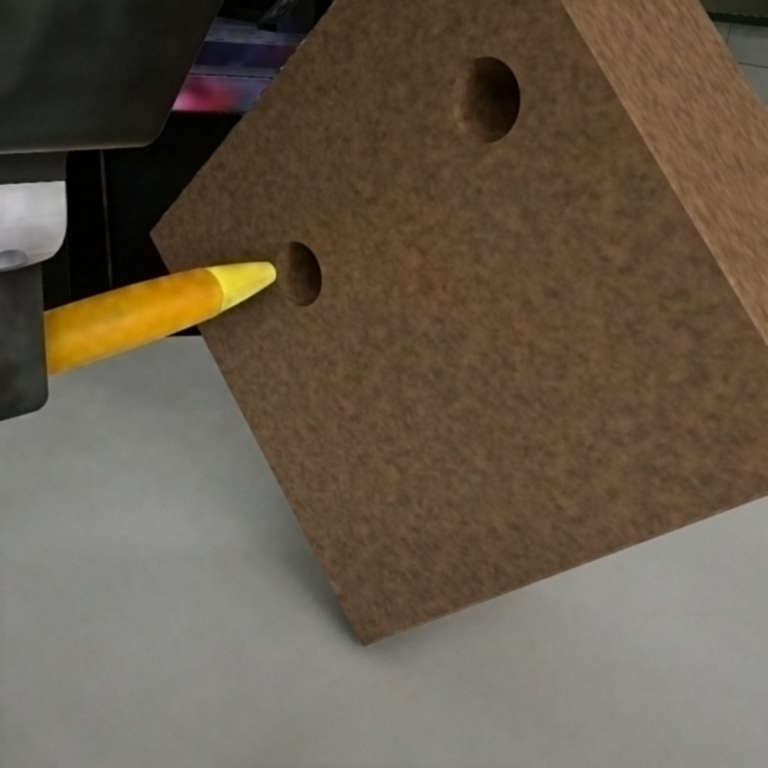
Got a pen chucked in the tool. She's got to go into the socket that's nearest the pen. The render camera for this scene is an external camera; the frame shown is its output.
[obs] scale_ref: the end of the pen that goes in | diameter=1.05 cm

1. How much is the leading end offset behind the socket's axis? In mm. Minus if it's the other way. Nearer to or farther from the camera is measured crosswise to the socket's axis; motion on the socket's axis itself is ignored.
4.9
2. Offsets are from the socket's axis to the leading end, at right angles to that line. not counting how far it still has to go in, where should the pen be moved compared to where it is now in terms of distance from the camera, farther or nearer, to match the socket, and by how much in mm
nearer, 4.9 mm
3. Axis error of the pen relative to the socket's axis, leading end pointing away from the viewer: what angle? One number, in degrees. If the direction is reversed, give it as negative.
-2
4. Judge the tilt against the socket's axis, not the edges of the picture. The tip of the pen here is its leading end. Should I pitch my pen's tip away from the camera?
Yes.
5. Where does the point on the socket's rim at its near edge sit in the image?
(320, 269)
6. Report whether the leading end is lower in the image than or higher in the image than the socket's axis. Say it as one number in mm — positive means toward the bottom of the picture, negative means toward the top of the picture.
-1.7
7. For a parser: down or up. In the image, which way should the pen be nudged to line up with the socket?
down
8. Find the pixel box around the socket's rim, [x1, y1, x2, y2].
[275, 241, 321, 306]
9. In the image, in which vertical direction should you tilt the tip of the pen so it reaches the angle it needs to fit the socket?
Down
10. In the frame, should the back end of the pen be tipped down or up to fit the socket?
up
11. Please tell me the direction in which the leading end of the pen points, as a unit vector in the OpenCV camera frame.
[0.66, -0.32, 0.68]
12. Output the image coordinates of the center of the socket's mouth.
(298, 274)
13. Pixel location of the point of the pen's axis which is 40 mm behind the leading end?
(92, 329)
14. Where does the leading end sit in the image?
(269, 271)
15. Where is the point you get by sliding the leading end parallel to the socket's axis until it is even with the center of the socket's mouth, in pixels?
(279, 269)
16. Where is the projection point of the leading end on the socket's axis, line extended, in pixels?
(287, 276)
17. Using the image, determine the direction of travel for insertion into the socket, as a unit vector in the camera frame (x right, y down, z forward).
[0.65, -0.25, 0.72]
